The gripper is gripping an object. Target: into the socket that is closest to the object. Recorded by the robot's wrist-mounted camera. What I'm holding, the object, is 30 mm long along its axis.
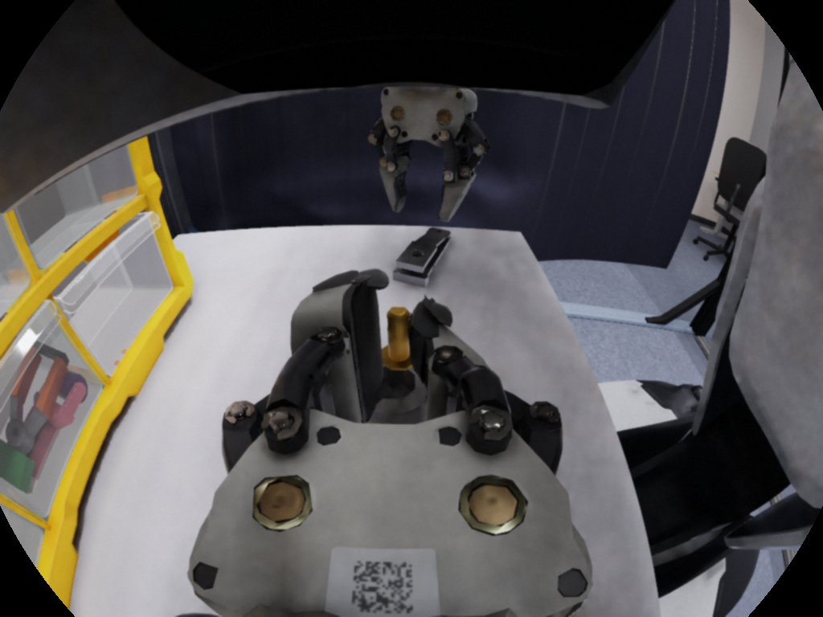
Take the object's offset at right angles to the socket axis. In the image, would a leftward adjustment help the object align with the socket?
Yes

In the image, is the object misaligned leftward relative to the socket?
No

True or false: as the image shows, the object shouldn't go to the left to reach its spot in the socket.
False

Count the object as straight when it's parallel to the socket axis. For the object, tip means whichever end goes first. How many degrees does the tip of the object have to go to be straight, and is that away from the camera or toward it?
3°, away from the camera

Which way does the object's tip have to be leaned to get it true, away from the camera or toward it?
Away

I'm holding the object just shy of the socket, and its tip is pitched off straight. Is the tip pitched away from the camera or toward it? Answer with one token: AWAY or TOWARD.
TOWARD
